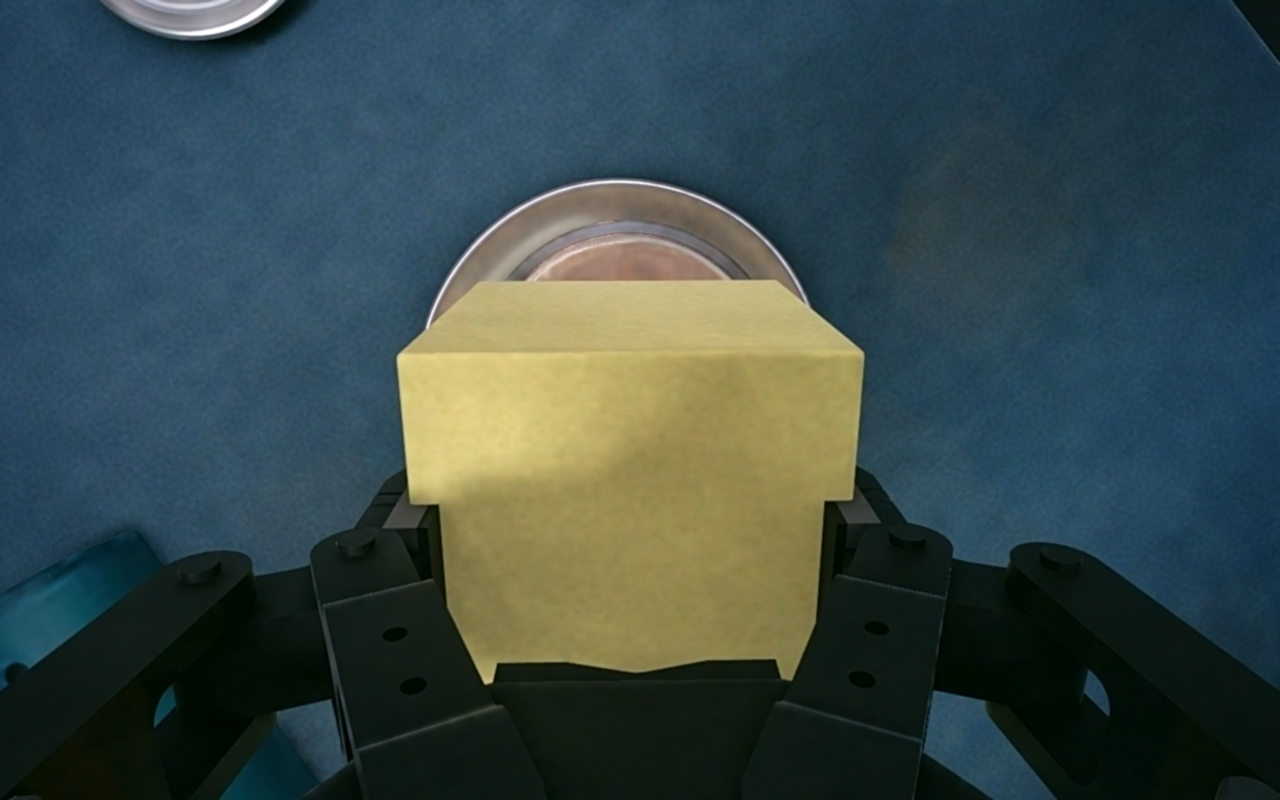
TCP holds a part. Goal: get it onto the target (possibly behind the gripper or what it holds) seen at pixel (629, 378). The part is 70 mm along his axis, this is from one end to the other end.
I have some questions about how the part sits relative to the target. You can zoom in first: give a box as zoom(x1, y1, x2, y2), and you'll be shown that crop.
zoom(270, 0, 970, 700)
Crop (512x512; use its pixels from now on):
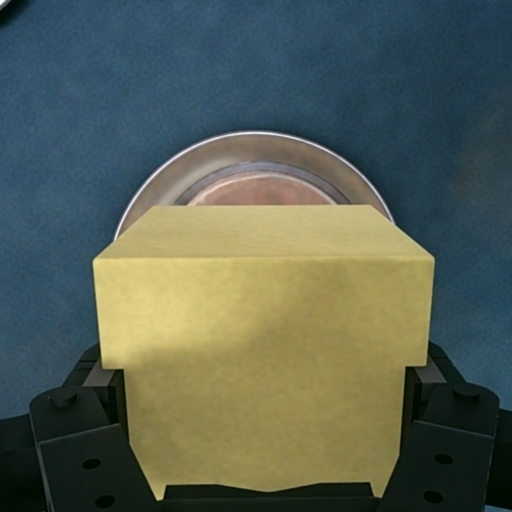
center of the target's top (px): x=262, y=276
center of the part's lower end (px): x=262, y=310
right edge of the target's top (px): x=378, y=276
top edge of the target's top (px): x=262, y=159
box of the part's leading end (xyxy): [151, 204, 371, 406]
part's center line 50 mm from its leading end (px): x=264, y=374
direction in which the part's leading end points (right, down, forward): [-0.02, -0.29, 0.96]
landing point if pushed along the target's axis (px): x=262, y=306

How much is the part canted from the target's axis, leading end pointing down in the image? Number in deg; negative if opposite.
-14

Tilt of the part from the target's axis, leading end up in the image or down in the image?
up

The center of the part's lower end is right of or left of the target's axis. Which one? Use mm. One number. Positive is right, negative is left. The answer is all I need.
0.0

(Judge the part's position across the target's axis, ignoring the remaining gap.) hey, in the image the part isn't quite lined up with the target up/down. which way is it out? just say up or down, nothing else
down

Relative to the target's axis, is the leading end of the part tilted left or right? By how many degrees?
left, 1°

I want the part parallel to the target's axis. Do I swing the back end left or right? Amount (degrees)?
left, 1°
